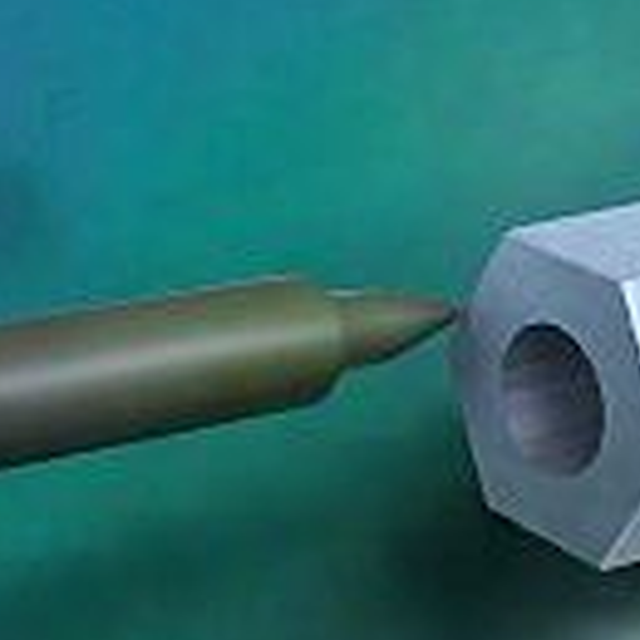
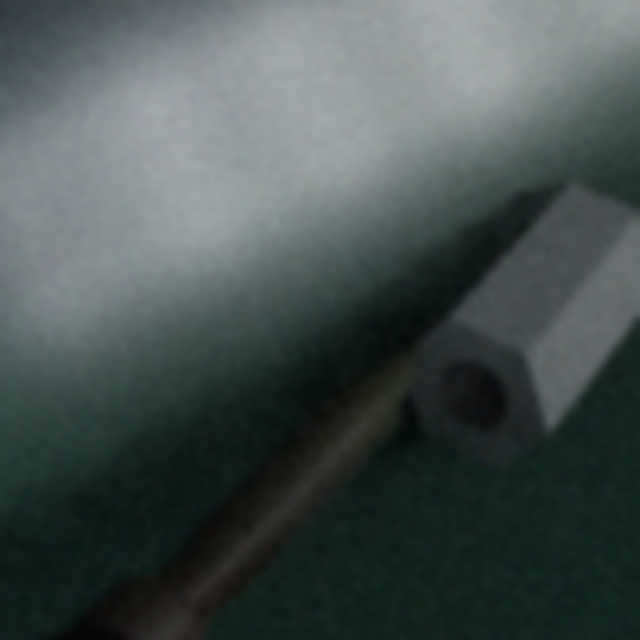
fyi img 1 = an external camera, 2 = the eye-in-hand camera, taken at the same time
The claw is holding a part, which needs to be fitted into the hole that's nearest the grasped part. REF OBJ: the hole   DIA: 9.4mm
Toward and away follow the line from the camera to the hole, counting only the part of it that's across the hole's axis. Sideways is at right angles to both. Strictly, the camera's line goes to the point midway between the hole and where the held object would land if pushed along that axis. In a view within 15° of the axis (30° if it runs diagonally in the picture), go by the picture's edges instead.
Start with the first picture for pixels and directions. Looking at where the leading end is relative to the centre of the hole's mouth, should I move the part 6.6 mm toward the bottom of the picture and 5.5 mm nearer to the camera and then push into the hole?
No. Tilt the part's back end 2.9 degrees further from the camera, pivoting on its leading end. Then make that move, and guide it straight in.
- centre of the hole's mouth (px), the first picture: x=551, y=400
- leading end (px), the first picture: x=454, y=311
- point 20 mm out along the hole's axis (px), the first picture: x=275, y=468
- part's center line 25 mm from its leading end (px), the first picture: x=114, y=374
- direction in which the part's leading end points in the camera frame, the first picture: [0.83, -0.15, 0.53]
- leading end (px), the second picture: x=416, y=351
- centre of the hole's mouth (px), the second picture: x=473, y=394
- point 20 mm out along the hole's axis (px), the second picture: x=392, y=486
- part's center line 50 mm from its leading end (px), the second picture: x=190, y=589
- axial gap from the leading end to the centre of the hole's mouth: 1.4 mm
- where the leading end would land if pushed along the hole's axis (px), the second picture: x=422, y=345
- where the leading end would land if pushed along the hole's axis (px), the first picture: x=472, y=307
